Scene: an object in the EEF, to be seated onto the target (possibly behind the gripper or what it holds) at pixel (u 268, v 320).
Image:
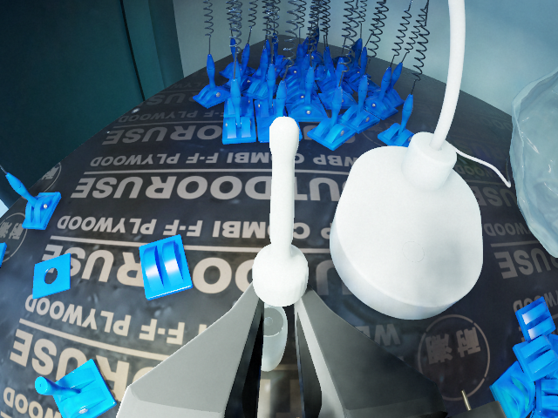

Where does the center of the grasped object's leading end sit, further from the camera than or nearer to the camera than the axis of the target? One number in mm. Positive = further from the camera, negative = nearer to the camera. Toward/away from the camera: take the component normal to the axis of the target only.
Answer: 3.3
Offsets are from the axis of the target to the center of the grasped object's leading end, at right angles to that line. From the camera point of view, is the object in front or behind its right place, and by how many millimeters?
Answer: Behind, 3.3 mm
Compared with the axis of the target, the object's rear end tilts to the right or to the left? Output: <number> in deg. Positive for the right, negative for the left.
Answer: -1
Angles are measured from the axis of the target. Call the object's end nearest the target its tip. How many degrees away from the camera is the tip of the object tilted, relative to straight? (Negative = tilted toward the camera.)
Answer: -2°
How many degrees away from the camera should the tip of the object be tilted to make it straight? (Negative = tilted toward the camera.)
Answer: 2°
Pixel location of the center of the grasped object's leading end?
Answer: (280, 282)
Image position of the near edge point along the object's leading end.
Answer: (279, 307)
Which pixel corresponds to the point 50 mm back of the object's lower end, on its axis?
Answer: (283, 165)
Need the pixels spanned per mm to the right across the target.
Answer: 2.3
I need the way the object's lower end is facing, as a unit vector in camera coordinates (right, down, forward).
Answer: [-0.01, 0.65, 0.76]
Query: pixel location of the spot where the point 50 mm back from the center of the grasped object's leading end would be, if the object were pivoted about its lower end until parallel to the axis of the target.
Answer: (287, 171)
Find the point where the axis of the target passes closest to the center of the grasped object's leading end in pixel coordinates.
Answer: (267, 290)
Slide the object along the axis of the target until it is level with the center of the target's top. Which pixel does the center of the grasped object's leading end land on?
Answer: (277, 313)
